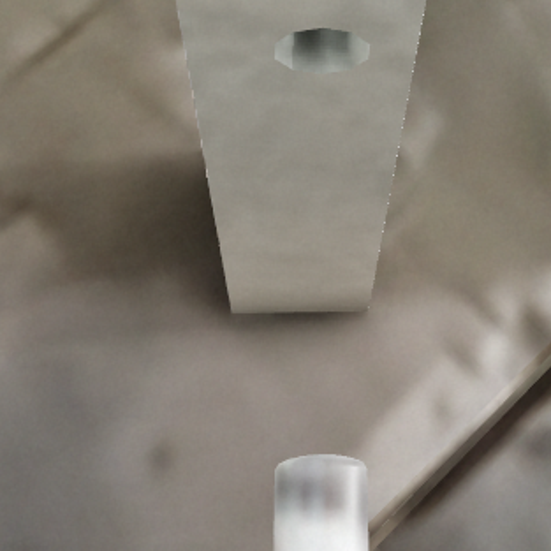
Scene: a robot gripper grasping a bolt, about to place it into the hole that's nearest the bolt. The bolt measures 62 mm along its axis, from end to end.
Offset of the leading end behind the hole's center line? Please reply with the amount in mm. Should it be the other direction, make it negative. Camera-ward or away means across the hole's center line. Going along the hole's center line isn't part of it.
7
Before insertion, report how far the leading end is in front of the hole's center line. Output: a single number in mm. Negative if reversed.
-7
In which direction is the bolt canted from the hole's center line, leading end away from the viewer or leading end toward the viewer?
toward
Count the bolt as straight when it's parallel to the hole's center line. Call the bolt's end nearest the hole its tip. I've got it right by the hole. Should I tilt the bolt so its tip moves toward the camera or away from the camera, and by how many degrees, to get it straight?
Tip away from the camera, 5°
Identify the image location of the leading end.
(320, 455)
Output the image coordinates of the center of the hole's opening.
(321, 51)
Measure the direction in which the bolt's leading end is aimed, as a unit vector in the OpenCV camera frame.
[-0.02, -0.90, 0.44]
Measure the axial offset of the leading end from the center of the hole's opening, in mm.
28
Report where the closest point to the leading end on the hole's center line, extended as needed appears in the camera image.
(323, 437)
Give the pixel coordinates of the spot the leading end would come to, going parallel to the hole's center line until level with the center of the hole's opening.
(319, 90)
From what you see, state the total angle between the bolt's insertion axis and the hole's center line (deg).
5
